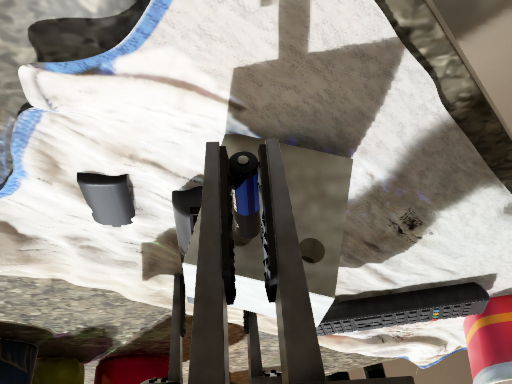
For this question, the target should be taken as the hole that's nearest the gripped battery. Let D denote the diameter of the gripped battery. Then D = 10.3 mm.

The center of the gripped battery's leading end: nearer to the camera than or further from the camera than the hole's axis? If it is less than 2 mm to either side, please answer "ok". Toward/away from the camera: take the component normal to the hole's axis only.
ok

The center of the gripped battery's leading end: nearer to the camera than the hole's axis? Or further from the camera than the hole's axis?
nearer

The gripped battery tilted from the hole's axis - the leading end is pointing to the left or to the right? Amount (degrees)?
right, 6 degrees

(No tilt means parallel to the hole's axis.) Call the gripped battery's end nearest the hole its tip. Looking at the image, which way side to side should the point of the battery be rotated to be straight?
Left

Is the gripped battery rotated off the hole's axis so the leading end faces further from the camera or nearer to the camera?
nearer

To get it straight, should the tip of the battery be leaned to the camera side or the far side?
Lean it 3° to the far side.

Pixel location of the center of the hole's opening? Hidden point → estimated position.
[239, 233]

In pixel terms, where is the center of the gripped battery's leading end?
[248, 229]

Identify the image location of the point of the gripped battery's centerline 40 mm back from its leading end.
[243, 167]

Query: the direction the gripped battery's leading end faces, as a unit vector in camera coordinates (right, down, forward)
[0.03, 0.58, 0.81]

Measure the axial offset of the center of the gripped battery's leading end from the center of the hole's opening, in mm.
7 mm

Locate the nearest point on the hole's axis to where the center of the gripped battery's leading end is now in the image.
[240, 225]

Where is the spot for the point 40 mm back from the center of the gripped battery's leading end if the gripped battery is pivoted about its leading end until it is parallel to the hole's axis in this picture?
[255, 173]

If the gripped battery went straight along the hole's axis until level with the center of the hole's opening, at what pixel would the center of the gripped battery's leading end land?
[247, 236]
